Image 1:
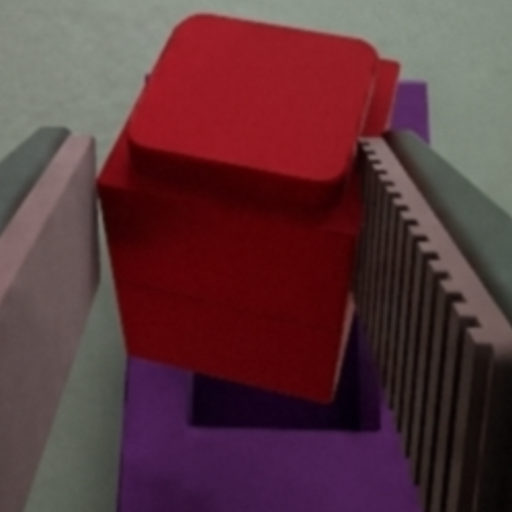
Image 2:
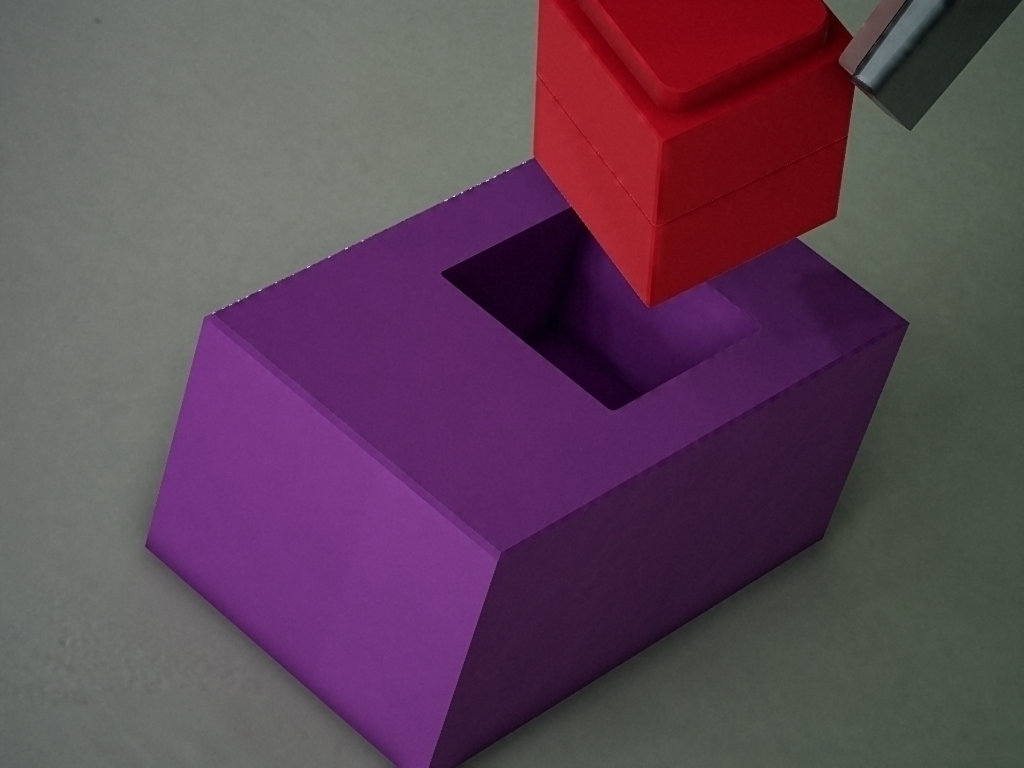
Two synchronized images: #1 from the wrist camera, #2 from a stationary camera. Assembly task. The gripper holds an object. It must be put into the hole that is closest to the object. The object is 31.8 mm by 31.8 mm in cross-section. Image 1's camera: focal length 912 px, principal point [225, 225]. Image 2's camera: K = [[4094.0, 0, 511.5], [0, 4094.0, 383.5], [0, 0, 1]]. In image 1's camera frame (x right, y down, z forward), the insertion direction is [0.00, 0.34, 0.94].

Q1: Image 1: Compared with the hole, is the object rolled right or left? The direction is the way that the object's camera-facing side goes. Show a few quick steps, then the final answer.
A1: Across its leading end, its midline runs from [158, 274] to [352, 317]
Matched to the hole, that would run from [153, 293] to [354, 297]
So it's rolled about 14° left
So: left
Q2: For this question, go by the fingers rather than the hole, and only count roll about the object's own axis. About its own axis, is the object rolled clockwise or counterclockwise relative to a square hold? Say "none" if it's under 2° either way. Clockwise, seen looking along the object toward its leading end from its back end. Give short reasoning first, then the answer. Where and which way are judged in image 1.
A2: Across its leading end, its midline runs from [158, 274] to [352, 317]
Square in the fingers, that would run from [153, 296] to [353, 295]
So it's rolled about 16° clockwise
So: clockwise
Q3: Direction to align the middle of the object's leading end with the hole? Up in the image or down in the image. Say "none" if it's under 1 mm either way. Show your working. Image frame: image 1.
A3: Leading end at [253, 295], hole at [283, 333]
Gap along the axis ≈ 26.5 mm
Pushed straight in, it lands at [249, 334]
Its miss has a component of 0.8 px down in the image
Scale that way ≈ 5.26 px/mm
Offset = 0.8 / 5.26 = 0.2 mm
So: none
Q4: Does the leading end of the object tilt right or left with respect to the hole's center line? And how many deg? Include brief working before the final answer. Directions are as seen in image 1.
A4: Leading end at [253, 295]
30 mm back along its center line: [255, 164]
If it were straight, that would be at [260, 231]
The difference has a component of 3.0 px left
At about 7.65 px/mm, that's 3.0 / 7.65 = 0.4 mm
Its back end leans asin(0.4 / 30) = 1° that way, so its leading end points right
So: right, 1°
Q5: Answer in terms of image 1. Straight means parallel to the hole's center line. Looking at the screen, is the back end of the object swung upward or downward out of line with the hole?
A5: upward
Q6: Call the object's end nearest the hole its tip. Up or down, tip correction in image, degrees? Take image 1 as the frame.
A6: Up 20°
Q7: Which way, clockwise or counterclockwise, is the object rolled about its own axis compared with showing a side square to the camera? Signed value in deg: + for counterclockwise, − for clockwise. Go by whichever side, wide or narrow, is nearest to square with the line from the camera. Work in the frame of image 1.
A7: -14
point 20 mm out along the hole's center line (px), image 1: [290, 305]
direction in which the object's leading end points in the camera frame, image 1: [0.01, 0.64, 0.77]
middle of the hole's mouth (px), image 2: [602, 300]
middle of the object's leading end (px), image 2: [683, 185]
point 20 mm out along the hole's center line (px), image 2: [638, 196]
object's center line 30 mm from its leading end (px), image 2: [695, 53]
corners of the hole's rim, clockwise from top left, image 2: [438, 273], [593, 195], [764, 327], [612, 412]
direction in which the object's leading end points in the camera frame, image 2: [-0.02, 0.56, 0.83]
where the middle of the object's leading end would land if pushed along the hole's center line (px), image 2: [635, 324]
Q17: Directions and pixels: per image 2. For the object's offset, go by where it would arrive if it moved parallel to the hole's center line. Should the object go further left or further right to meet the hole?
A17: left
